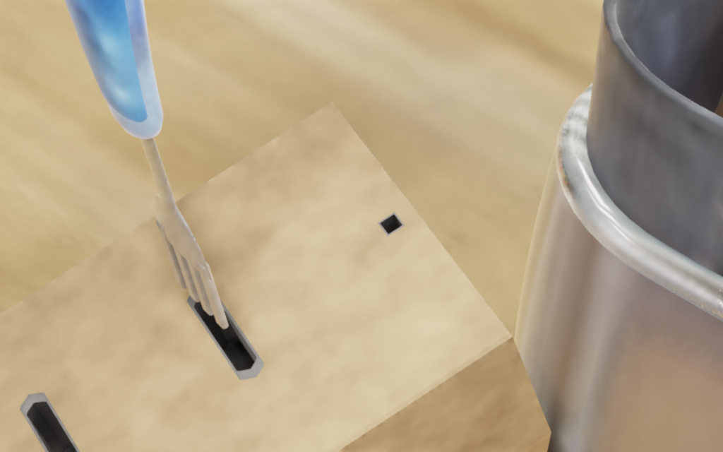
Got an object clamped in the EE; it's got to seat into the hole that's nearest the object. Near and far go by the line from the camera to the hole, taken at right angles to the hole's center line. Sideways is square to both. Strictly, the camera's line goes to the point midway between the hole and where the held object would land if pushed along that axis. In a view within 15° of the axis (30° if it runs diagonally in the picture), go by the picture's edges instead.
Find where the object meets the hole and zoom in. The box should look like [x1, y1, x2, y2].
[30, 60, 370, 400]
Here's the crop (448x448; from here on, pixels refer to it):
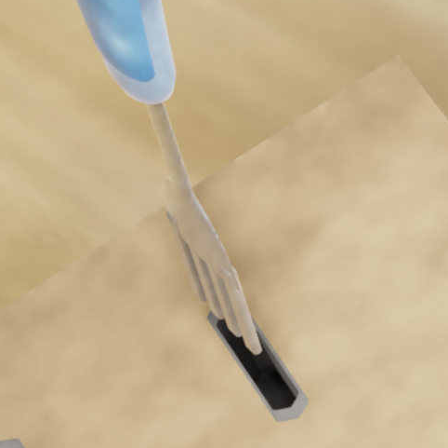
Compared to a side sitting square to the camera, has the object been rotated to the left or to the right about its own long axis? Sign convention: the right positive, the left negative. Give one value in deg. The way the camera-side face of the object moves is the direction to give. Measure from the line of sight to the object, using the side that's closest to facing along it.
20
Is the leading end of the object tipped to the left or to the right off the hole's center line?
left
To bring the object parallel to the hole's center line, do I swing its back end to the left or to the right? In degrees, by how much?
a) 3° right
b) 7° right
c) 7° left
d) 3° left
c
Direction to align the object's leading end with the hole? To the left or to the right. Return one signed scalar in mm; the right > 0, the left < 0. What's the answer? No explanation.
1.1
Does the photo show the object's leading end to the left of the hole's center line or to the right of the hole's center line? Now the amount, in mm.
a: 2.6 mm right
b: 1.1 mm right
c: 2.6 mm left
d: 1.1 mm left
d
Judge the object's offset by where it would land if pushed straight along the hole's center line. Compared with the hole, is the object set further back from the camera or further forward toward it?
Further back
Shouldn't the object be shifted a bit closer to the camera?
Yes
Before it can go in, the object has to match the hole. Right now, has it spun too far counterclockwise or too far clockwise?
counterclockwise
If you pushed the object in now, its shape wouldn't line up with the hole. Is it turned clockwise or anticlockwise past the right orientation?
It's turned anticlockwise past it.
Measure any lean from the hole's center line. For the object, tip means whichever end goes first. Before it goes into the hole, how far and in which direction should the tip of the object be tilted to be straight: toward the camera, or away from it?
4° away from the camera
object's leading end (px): (228, 322)
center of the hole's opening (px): (257, 358)
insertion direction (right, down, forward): [0.25, 0.53, 0.81]
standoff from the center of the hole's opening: 8.7 mm
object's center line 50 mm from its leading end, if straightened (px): (125, 146)
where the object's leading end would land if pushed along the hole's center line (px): (244, 350)
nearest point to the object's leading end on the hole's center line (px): (240, 330)
